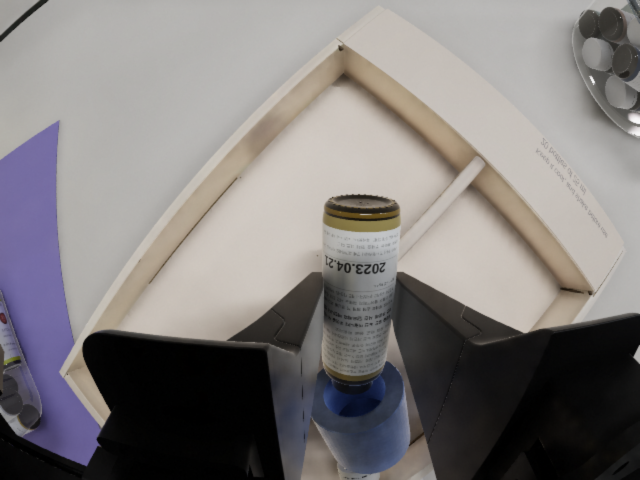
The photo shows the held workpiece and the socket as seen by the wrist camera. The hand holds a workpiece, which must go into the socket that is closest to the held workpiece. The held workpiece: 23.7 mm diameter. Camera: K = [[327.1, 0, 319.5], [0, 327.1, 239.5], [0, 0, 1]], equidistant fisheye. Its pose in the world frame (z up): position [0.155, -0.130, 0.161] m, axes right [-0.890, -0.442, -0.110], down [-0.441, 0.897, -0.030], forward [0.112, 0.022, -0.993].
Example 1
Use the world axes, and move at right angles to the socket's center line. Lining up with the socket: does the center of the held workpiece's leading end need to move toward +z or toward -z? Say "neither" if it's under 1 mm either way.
+z
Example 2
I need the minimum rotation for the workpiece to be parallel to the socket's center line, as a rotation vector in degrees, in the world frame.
[-11, 0, 13]
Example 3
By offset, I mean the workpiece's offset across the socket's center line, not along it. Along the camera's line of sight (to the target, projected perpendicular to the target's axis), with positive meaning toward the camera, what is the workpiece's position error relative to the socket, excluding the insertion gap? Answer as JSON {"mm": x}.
{"mm": -2.6}
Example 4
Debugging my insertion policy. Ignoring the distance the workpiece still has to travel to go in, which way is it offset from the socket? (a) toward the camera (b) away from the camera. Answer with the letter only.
b
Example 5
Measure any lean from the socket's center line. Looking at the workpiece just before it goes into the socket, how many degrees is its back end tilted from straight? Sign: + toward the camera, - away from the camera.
-6°
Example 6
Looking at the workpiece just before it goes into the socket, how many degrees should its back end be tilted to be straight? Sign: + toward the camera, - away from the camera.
+6°
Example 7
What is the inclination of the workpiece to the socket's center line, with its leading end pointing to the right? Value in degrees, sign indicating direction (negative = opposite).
-16
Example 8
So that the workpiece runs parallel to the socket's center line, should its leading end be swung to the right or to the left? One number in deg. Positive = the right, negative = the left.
16
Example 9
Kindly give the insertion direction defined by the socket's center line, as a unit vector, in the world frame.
[-0.55, 0.67, -0.50]
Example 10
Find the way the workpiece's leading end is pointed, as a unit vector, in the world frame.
[-0.38, 0.86, -0.35]
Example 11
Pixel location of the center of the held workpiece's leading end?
[352, 380]
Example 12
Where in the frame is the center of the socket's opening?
[354, 390]
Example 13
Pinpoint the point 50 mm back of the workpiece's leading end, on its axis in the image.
[359, 262]
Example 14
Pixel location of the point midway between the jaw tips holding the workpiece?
[351, 286]
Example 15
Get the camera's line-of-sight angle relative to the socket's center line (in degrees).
36 deg
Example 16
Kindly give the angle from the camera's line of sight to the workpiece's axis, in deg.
47 deg
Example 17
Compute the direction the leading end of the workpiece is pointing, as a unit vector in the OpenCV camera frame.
[0.00, 0.95, 0.32]
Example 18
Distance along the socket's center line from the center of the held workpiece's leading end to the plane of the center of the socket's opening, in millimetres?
3.6 mm
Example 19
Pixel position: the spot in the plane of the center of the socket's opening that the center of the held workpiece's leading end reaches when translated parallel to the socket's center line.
[353, 385]
